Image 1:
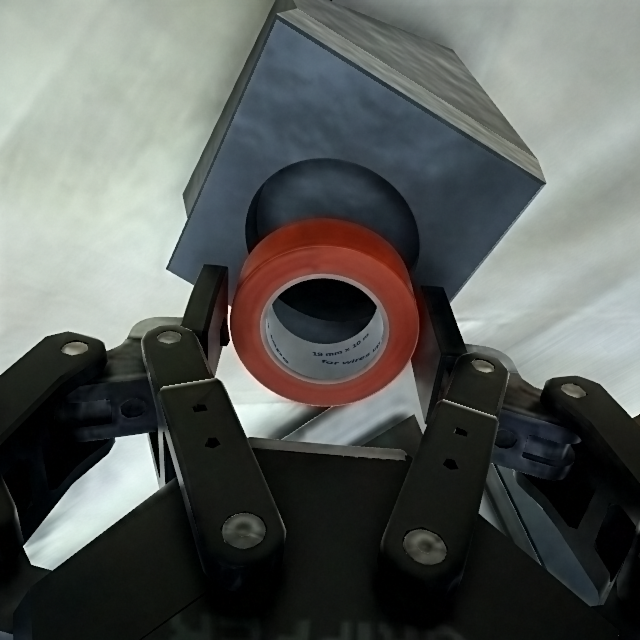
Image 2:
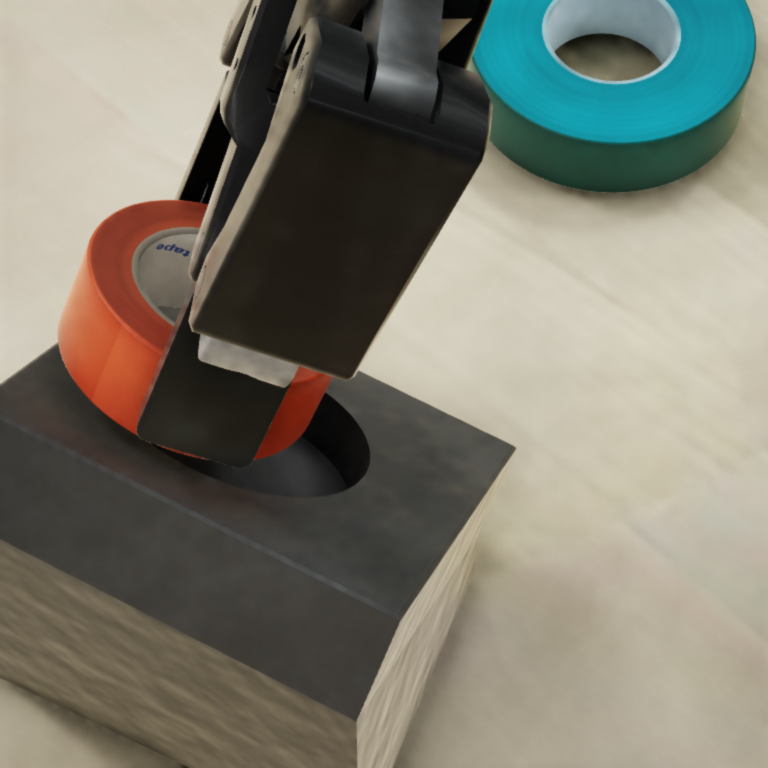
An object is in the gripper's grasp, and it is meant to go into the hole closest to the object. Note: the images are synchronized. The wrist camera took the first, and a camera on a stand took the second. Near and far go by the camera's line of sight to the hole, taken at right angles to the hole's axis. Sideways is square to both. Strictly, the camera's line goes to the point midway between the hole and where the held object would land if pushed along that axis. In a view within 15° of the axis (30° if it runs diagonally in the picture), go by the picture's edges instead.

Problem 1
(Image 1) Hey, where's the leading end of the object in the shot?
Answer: (324, 297)
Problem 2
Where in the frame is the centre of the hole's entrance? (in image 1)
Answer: (329, 245)
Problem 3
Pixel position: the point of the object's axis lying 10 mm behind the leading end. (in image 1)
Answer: (324, 313)
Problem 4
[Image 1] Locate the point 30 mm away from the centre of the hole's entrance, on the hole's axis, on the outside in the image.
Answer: (307, 289)
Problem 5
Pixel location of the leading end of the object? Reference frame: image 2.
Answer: (189, 364)
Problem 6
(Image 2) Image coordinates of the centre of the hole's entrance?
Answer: (243, 416)
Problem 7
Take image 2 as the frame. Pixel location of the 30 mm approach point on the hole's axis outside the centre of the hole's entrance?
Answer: (292, 285)
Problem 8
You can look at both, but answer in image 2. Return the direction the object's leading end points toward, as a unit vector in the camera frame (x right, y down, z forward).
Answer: [-0.38, 0.72, 0.58]
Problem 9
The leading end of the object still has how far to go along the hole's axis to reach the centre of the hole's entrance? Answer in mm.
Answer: 8.5 mm
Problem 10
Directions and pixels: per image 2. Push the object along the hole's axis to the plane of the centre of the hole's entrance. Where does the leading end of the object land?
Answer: (175, 401)
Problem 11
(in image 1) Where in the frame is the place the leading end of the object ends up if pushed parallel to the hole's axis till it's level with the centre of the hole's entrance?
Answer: (329, 285)
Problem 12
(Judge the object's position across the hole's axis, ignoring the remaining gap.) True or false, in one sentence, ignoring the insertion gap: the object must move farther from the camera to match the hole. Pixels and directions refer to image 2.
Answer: True, it must move farther from the camera.
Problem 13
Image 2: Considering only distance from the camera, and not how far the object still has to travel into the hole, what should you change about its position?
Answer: Move it farther from the camera
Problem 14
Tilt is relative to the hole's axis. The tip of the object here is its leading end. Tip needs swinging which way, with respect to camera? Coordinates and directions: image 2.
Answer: Toward the camera.
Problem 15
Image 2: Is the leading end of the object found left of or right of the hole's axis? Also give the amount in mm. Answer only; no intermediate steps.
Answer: 13.3 mm left
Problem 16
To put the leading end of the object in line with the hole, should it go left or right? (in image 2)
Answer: right
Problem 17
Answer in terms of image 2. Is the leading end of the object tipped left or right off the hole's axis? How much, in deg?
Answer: 4° left
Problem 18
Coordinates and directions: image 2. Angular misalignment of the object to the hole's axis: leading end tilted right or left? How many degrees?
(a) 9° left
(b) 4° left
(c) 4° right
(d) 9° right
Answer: b
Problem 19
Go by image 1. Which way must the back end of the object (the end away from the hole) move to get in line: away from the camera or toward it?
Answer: Away from the camera
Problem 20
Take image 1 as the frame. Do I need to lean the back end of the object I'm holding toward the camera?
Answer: No.
